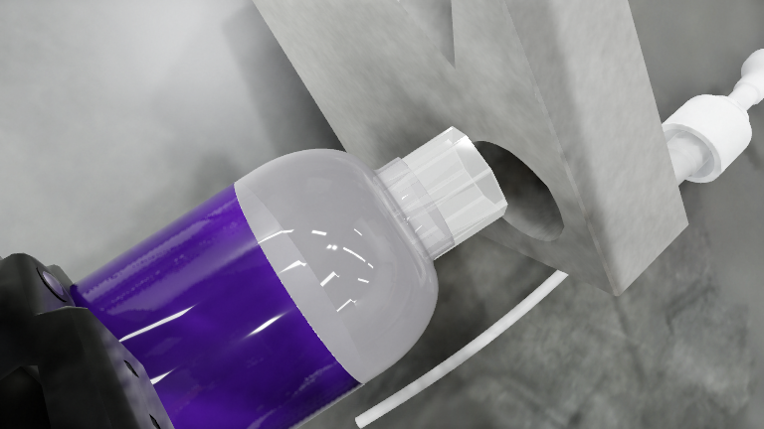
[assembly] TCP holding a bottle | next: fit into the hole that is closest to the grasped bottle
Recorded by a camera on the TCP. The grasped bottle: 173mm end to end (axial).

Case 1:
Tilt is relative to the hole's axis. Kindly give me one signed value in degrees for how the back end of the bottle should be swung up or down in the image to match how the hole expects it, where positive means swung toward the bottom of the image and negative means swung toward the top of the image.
+9°
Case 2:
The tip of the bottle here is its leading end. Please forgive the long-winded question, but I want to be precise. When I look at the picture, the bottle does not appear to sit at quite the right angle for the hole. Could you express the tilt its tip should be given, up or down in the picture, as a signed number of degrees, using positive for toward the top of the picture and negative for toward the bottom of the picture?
+9°
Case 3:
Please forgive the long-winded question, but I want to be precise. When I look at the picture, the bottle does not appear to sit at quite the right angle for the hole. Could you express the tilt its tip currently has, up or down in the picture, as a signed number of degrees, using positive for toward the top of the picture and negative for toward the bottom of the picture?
-9°
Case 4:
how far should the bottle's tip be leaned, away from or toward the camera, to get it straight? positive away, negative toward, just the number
+11°
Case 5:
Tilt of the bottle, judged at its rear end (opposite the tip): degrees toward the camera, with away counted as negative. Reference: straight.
-11°
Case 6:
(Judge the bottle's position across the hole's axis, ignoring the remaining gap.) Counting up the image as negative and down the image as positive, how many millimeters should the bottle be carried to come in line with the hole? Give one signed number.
+8.2 mm
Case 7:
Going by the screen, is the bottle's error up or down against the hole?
The error is up on the screen.
